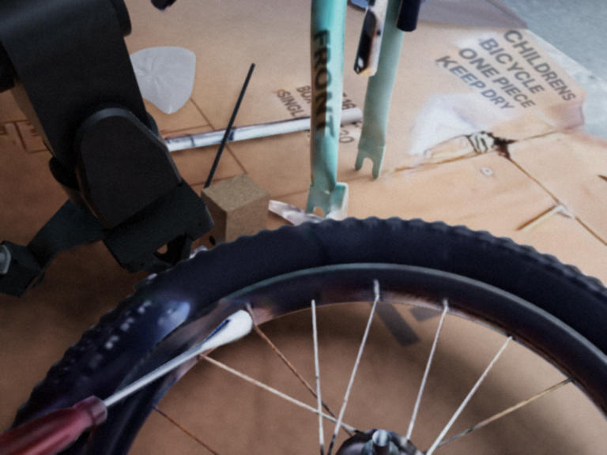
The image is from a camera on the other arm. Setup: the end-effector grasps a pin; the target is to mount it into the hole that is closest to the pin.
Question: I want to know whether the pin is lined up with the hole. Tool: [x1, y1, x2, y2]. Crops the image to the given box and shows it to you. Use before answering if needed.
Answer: [160, 190, 260, 290]
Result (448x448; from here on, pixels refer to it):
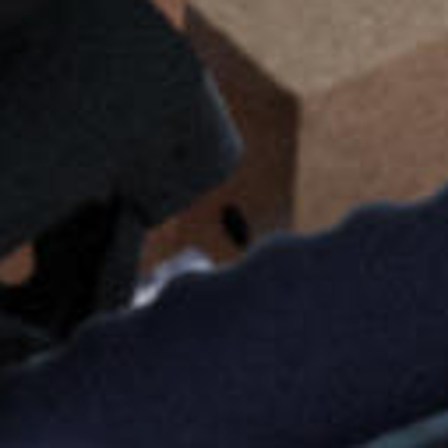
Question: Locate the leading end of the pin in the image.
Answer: (206, 263)
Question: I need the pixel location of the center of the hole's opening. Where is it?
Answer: (235, 226)
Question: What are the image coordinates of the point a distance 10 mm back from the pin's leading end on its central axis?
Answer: (158, 291)
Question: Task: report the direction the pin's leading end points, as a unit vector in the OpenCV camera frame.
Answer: [0.80, -0.48, 0.35]
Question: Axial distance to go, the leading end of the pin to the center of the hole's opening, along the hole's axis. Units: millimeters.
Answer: 6 mm
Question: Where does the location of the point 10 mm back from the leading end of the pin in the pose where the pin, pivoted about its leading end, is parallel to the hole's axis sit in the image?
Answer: (160, 285)
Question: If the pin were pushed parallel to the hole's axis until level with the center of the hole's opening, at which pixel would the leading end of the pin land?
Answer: (231, 251)
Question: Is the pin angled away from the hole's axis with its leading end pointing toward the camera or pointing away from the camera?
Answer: Toward
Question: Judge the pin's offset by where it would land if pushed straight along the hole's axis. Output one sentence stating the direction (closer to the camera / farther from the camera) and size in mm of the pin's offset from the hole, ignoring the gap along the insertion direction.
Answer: The pin is 5 mm farther from the camera.
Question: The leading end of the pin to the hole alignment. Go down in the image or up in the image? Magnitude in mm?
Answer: 4 mm up
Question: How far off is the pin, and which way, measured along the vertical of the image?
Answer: 4 mm toward the bottom
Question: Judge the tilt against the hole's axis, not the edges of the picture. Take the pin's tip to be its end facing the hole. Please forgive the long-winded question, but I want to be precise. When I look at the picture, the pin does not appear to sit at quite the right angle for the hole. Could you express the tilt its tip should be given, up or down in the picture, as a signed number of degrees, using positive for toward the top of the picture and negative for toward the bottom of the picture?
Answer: -5°
